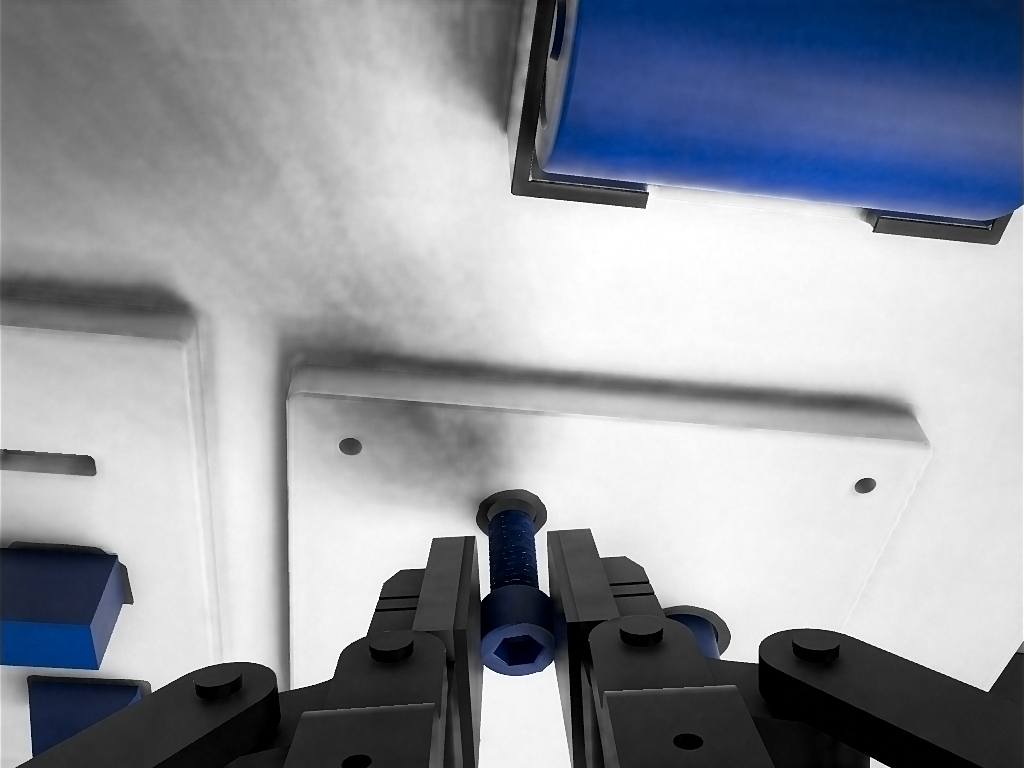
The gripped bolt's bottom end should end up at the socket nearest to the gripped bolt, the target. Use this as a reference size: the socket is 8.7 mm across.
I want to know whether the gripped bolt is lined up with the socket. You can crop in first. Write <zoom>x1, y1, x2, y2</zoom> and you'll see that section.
<zoom>390, 460, 630, 700</zoom>
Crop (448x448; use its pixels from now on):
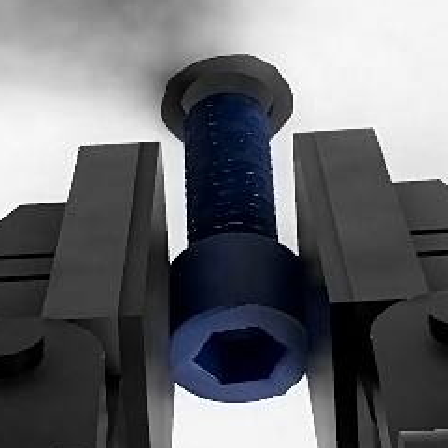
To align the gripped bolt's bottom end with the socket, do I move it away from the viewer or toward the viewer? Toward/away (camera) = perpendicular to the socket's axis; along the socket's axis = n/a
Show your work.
Leading end at [225, 120], socket at [227, 105]
Gap along the axis ≈ 0.5 mm
Pushed straight in, it lands at [225, 117]
Its miss has a component of 12.3 px away from the viewer
Scale that way ≈ 7.47 px/mm
Offset = 12.3 / 7.47 = 1.6 mm
=> Toward
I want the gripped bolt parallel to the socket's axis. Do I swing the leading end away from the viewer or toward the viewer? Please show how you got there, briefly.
Leading end at [225, 120]
20 mm back along its center line: [235, 279]
If it were straight, that would be at [232, 285]
The difference has a component of 6.0 px toward the viewer
At about 7.57 px/mm, that's 6.0 / 7.57 = 0.8 mm
Its rear end leans asin(0.8 / 20) = 2° that way, so its leading end points away from the viewer
=> Toward
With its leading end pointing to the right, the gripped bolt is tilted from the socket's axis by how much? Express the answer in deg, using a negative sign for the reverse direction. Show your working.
Leading end at [225, 120]
20 mm back along its center line: [235, 279]
If it were straight, that would be at [232, 285]
The difference has a component of 2.5 px to the right
At about 11.51 px/mm, that's 2.5 / 11.51 = 0.2 mm
Its rear end leans asin(0.2 / 20) = 1° that way, so its leading end points to the left
=> -1
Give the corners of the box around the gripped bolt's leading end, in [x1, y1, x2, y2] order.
[182, 88, 268, 151]
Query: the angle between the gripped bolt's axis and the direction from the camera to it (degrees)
43
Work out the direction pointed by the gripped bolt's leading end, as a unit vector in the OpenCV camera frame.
[-0.04, -0.57, 0.82]
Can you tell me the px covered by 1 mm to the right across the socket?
10.5
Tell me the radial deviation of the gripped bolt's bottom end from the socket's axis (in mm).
1.7
